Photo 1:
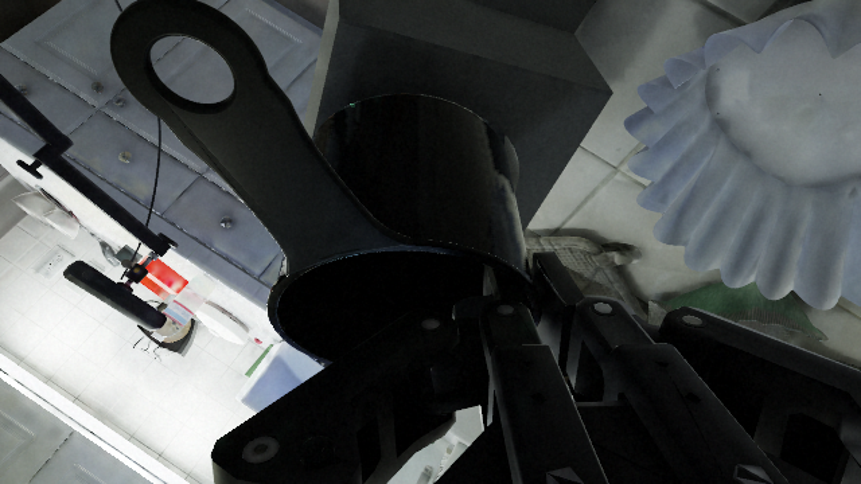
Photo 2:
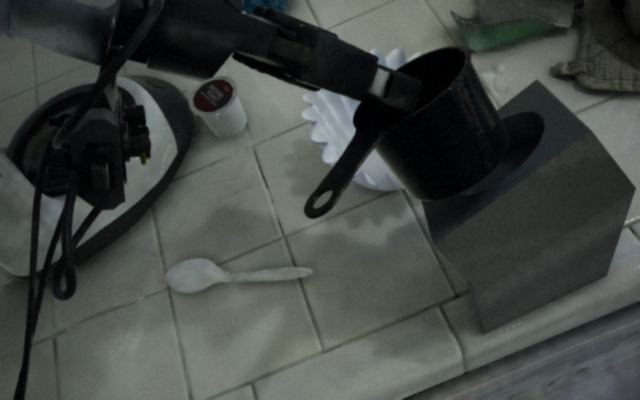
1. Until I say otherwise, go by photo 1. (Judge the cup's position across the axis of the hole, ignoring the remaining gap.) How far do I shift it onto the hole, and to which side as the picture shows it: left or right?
7.6 mm to the right
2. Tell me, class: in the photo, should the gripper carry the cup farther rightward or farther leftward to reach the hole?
It should carry it farther rightward.
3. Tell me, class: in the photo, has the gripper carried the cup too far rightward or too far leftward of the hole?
It has carried it too far leftward.
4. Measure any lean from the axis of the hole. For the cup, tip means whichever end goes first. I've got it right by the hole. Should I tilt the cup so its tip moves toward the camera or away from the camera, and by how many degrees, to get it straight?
Tip away from the camera, 6°
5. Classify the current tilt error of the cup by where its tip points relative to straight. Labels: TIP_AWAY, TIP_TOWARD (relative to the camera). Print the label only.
TIP_TOWARD
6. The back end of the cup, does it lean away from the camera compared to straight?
Yes
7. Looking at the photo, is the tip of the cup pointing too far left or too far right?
It's pointing too far right.
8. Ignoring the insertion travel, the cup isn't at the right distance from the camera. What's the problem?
It's too close to the camera.
